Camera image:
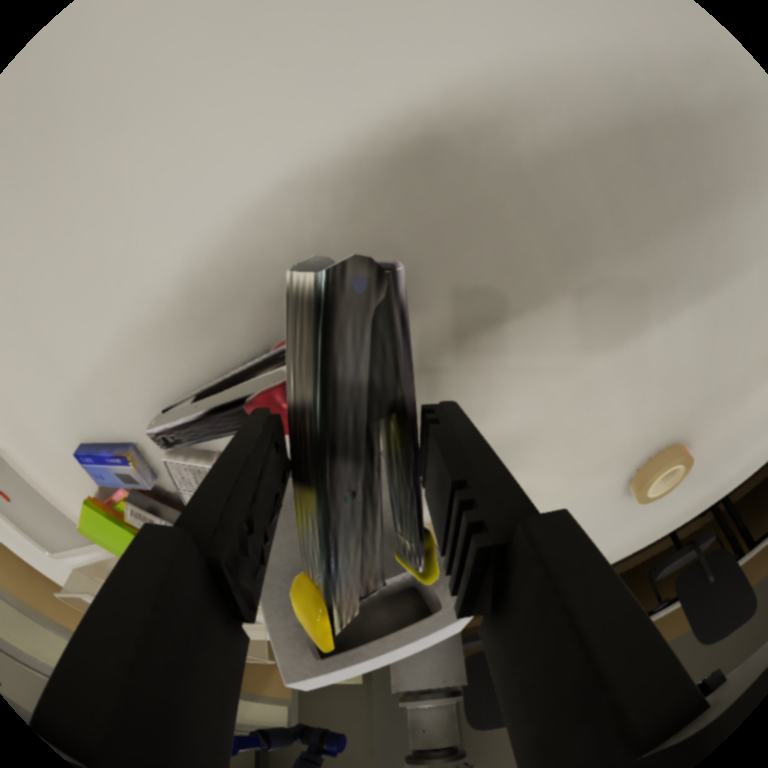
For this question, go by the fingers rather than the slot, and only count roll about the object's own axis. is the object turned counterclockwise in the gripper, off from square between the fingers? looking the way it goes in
yes
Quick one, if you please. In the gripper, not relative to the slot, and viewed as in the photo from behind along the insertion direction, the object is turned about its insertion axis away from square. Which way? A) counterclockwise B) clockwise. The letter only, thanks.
A
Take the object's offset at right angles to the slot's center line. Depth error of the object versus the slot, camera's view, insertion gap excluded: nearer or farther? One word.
farther
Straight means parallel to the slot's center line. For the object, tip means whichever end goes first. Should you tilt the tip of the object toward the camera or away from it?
away
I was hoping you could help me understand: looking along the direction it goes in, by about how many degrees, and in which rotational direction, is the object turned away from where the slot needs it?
14° counterclockwise
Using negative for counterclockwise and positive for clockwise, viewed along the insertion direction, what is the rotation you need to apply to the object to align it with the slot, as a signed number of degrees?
+14°
